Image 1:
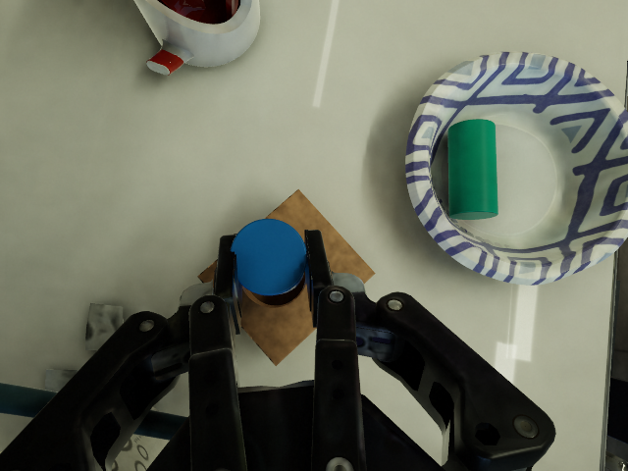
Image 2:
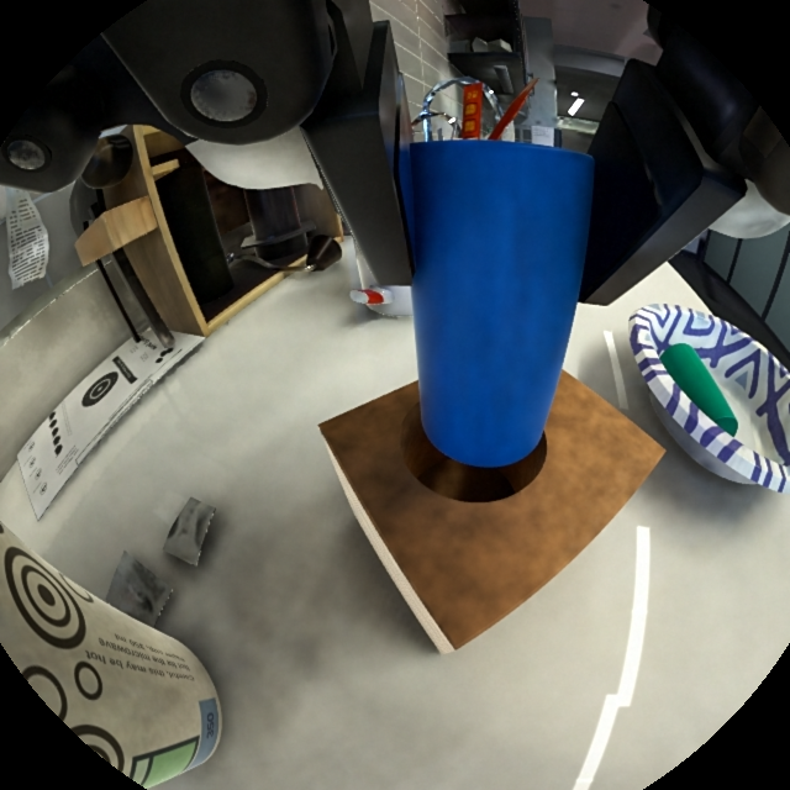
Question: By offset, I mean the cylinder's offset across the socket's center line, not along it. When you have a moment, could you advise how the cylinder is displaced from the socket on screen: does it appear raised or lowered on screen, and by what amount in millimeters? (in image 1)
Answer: Raised, 4.0 mm

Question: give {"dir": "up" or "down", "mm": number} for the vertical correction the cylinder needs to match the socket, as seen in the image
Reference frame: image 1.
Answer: {"dir": "down", "mm": 4.0}

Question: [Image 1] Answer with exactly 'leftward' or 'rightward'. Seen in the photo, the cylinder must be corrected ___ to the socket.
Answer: leftward

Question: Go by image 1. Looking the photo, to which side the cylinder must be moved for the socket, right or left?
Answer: Left
